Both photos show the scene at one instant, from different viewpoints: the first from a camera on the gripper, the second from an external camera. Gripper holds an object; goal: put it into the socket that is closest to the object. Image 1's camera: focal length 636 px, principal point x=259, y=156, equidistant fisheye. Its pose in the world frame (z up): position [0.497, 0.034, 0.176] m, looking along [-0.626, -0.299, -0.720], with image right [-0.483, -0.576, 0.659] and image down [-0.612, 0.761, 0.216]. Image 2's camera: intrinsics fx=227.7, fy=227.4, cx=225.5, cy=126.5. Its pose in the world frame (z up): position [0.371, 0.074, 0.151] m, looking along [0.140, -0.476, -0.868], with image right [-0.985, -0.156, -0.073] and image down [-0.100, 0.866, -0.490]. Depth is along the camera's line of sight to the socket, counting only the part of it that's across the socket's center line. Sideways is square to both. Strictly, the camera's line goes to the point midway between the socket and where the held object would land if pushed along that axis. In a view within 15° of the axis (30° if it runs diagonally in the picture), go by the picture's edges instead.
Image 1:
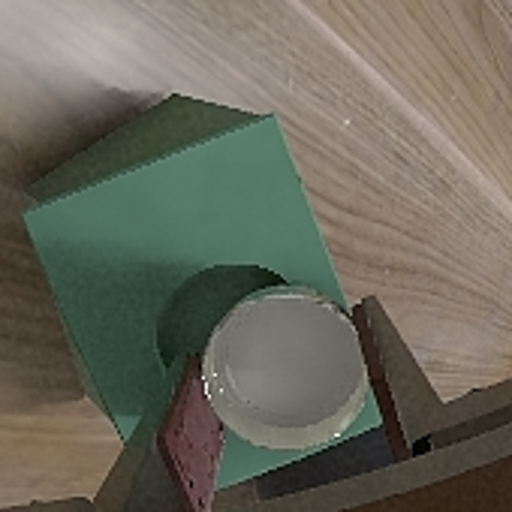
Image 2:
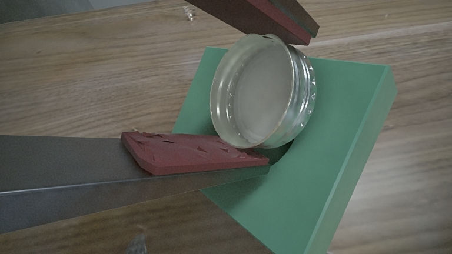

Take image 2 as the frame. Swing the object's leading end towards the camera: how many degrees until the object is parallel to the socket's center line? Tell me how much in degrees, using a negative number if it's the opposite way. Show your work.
Leading end at x=269, y=97
10 mm back along its center line: x=251, y=92
If it were straight, that would be at x=254, y=87
The difference has a component of 1.7 px farther from the camera
At about 2.2 px/mm, that's 1.7 / 2.2 = 0.8 mm
Its back end leans asin(0.8 / 10) = 5° that way, so its leading end points closer to the camera
So: -5
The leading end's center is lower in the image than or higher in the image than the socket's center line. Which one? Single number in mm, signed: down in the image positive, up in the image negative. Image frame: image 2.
-11.7
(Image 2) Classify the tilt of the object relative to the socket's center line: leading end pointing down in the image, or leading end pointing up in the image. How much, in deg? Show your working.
Leading end at x=269, y=97
10 mm back along its center line: x=251, y=92
If it were straight, that would be at x=254, y=87
The difference has a component of 5.6 px down in the image
At about 2.97 px/mm, that's 5.6 / 2.97 = 1.9 mm
Its back end leans asin(1.9 / 10) = 11° that way, so its leading end points up in the image
So: Up, 11°
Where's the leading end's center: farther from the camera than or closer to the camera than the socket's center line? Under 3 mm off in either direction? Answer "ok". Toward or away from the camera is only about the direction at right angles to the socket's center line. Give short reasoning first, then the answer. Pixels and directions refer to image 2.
Image 2: leading end at x=269, y=97, socket at x=251, y=121
Image 1: leading end at x=288, y=358, socket at x=235, y=342
Let g be the gap along the axis, d the offset away from image 2's camera, and s the offset downward in image 2
s ≈ -11.7 mm
In image 2 it looks -2.5 mm out along the axis: 0.61 g + 0.78 d + 0.08 s = -2.5
In image 1 it looks 7.2 mm out along the axis: 0.31 g - 0.95 d + 0.01 s = 7.2
Solving: g = 5.1 mm, d = -6.0 mm
So: Closer
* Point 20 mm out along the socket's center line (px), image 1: x=242, y=369
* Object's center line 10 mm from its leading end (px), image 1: x=286, y=370
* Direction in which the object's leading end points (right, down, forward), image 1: [0.09, 0.02, 1.00]
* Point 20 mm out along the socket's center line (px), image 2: x=219, y=107
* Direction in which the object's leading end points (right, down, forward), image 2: [0.77, 0.10, 0.63]
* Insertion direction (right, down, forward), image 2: [0.65, 0.23, 0.73]
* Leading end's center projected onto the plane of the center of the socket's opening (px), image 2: x=276, y=101
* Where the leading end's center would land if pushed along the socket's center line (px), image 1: x=285, y=352
